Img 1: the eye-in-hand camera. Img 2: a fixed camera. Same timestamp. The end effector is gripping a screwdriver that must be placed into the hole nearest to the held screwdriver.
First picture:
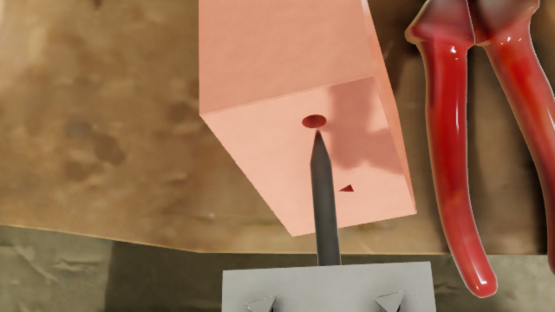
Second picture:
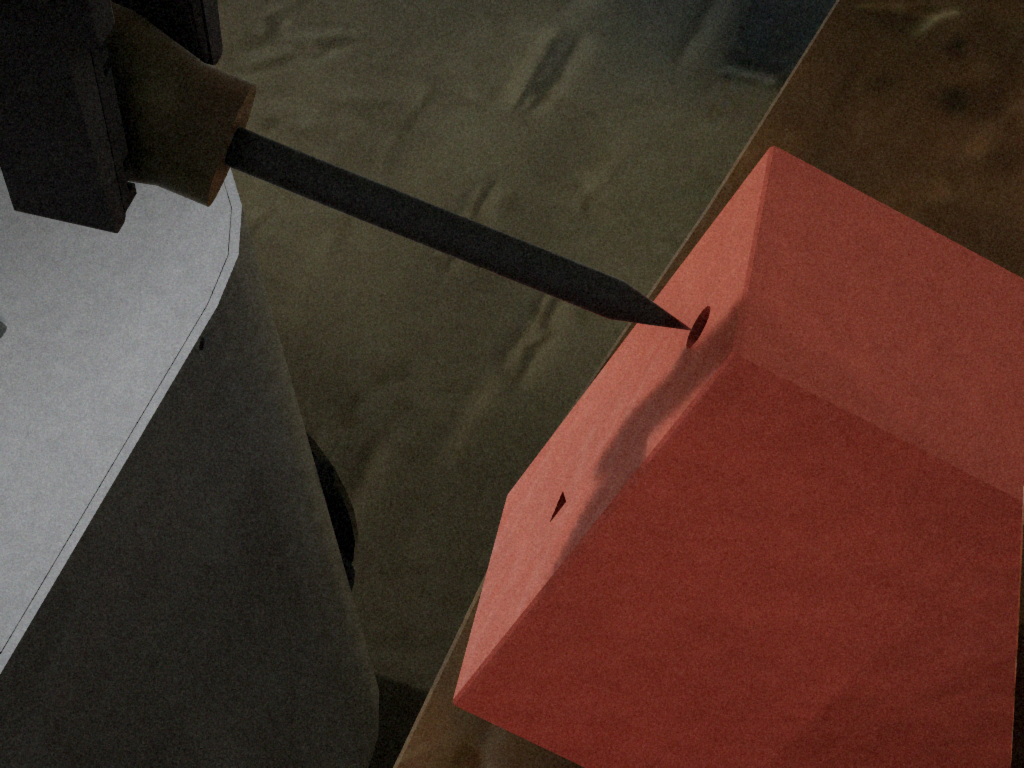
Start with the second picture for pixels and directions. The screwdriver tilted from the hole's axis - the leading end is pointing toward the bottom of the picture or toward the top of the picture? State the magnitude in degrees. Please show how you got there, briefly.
Leading end at (693, 330)
50 mm back along its center line: (371, 202)
If it were straight, that would be at (386, 172)
The difference has a component of 34.8 px toward the bottom of the picture
At about 7.04 px/mm, that's 34.8 / 7.04 = 4.9 mm
Its rear end leans asin(4.9 / 50) = 6° that way, so its leading end points toward the top of the picture
=> Up, 6°
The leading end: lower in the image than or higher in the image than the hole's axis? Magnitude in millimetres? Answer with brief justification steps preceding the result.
Leading end at (693, 330), hole at (698, 327)
Gap along the axis ≈ 0.4 mm
Pushed straight in, it lands at (696, 332)
Its miss has a component of 5.3 px toward the bottom of the picture
Scale that way ≈ 6.94 px/mm
Offset = 5.3 / 6.94 = 0.8 mm
=> Lower, 0.8 mm
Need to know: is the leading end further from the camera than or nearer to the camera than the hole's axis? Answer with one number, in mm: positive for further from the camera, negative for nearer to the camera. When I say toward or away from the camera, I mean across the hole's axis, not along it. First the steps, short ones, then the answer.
The second picture: leading end at (693, 330), hole at (698, 327)
The first picture: leading end at (316, 123), hole at (314, 121)
Let g be the gap along the axis, d the offset away from the second picture's camera, and s the offset downward in the second picture
s ≈ 0.8 mm
In the second picture it looks 0.3 mm out along the axis: 0.97 g + 0.23 d = 0.3
In the first picture it looks 0.7 mm across the axis (right is positive): -0.64 d + 0.77 s = 0.7
Solving: g = 0.3 mm, d = -0.1 mm
=> -0.1
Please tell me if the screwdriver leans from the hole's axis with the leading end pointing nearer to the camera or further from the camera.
Nearer
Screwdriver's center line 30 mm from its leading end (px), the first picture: (326, 227)
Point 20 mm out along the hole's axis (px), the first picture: (321, 184)
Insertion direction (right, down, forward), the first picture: [-0.06, -0.86, 0.51]
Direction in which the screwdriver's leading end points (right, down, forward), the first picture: [-0.07, -0.93, 0.35]
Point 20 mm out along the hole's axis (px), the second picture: (577, 264)
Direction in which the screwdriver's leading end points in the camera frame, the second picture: [0.93, 0.37, 0.03]
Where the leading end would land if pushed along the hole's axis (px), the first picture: (316, 121)
